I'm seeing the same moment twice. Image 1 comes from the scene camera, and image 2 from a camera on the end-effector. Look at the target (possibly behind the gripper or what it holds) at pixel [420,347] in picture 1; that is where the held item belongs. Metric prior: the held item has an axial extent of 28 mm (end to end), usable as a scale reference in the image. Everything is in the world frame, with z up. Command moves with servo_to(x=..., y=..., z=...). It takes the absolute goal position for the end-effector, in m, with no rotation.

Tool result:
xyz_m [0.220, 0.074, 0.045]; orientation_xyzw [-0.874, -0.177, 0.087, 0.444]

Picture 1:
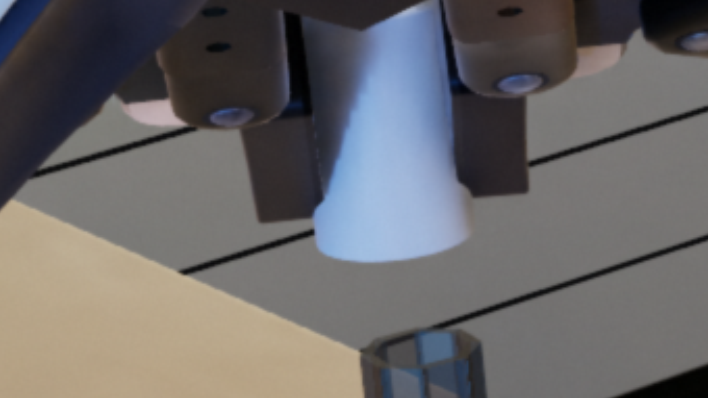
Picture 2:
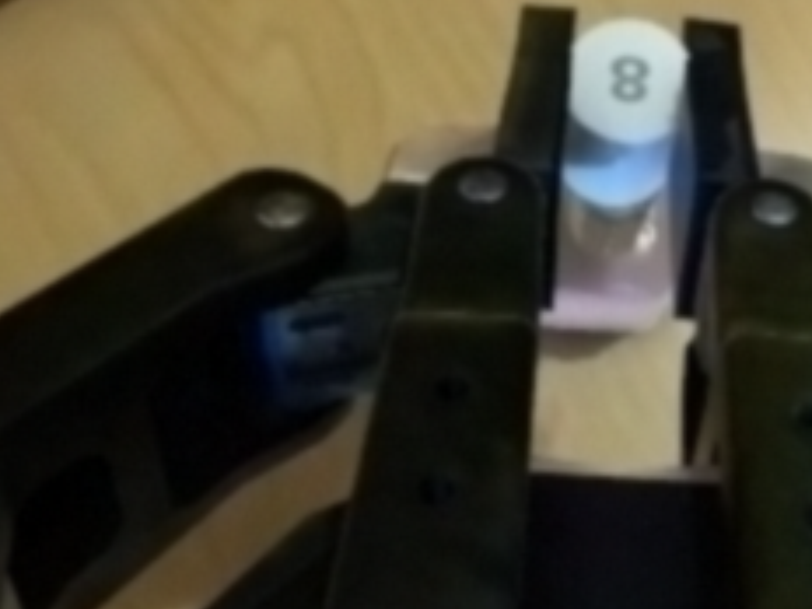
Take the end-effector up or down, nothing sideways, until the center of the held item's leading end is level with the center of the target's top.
servo_to(x=0.220, y=0.074, z=0.032)
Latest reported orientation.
[-0.874, -0.177, 0.087, 0.444]
